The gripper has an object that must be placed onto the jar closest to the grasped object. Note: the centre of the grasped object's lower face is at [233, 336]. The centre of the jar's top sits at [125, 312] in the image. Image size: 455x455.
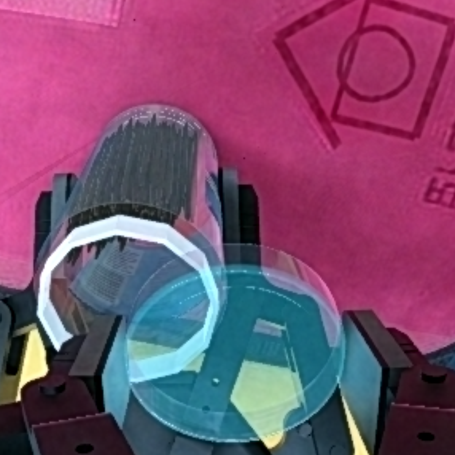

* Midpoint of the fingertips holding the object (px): [235, 355]
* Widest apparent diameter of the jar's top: 180 px
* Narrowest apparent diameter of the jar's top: 149 px
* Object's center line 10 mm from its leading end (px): [235, 360]
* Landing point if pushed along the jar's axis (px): [232, 323]
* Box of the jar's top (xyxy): [37, 230, 217, 382]

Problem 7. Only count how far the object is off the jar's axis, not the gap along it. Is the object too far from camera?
Yes

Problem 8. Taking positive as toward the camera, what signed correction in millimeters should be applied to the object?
+1.4 mm
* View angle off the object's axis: 36 deg
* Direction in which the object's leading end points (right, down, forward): [-0.02, -0.48, 0.88]
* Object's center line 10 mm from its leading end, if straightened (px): [235, 360]
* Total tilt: 0 deg
